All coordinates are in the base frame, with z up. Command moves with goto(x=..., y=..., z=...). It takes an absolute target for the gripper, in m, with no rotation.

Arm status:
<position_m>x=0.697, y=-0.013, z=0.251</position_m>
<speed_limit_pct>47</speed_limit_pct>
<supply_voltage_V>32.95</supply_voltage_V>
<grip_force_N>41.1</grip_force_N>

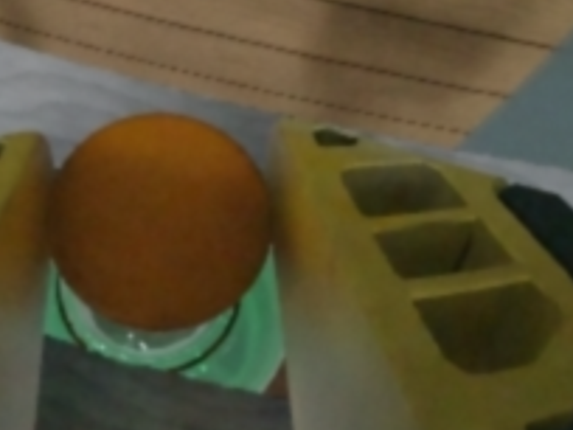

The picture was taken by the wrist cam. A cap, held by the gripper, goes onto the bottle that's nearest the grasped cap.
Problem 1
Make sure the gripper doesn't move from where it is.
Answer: goto(x=0.697, y=-0.013, z=0.251)
